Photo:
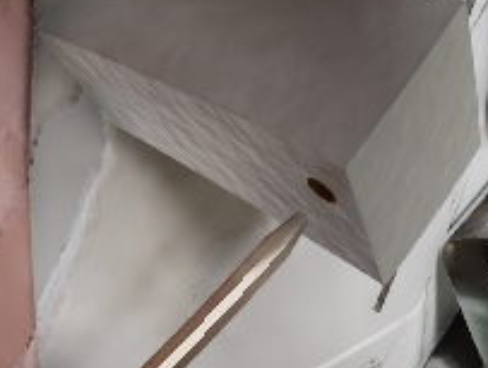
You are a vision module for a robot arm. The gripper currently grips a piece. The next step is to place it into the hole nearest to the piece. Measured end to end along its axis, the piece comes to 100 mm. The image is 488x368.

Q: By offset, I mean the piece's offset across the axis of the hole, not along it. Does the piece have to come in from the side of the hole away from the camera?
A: Yes
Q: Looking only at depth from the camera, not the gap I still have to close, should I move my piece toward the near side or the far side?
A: Toward the near side.
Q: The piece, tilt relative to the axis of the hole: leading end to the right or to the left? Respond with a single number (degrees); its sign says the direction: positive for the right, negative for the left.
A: 2
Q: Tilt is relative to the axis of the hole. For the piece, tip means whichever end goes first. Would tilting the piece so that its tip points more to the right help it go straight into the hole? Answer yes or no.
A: no
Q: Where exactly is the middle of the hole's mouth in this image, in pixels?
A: (321, 190)
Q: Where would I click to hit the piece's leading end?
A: (304, 215)
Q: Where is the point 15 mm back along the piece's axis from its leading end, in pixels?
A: (230, 297)
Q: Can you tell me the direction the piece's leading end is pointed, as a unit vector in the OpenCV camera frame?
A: [0.70, -0.71, 0.09]
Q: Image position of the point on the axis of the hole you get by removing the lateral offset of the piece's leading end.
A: (314, 199)
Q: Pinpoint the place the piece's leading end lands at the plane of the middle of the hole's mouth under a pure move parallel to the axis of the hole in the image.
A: (311, 207)
